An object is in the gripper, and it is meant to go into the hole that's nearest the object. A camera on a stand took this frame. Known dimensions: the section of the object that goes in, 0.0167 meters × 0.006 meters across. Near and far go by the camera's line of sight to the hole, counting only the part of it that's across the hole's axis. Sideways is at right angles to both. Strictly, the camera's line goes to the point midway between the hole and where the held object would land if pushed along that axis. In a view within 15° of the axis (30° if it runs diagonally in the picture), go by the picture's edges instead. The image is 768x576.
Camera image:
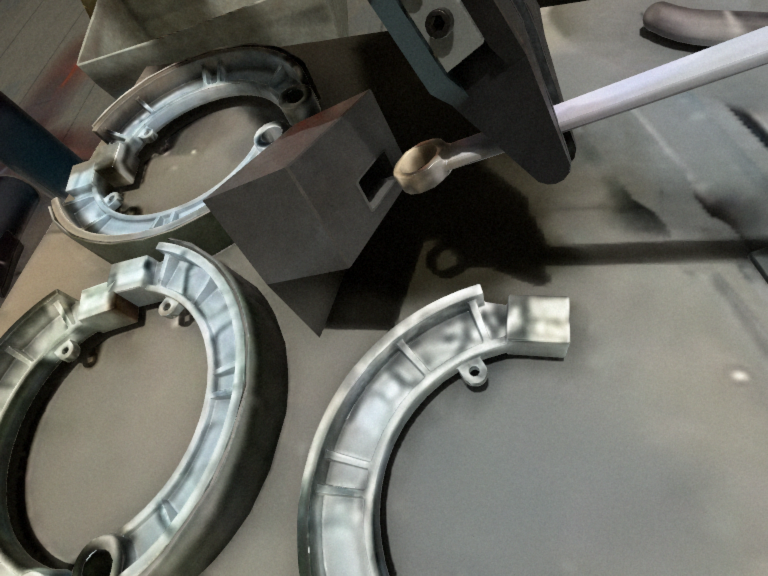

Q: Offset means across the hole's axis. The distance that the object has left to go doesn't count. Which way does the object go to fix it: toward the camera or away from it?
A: Away from the camera, 2.5 mm.

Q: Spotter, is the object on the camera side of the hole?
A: Yes

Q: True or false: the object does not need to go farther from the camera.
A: False

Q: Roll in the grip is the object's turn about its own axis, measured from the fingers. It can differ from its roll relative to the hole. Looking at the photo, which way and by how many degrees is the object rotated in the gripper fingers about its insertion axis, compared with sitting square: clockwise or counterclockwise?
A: counterclockwise, 17°

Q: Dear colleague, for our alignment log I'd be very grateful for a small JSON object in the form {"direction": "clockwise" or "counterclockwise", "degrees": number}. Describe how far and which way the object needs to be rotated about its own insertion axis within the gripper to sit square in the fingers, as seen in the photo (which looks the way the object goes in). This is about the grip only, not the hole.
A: {"direction": "clockwise", "degrees": 17}

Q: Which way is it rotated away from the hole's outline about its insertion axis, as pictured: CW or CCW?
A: CCW

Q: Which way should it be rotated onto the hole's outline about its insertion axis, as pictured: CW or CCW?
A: CW

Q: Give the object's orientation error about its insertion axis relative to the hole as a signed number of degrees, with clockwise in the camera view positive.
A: -11°
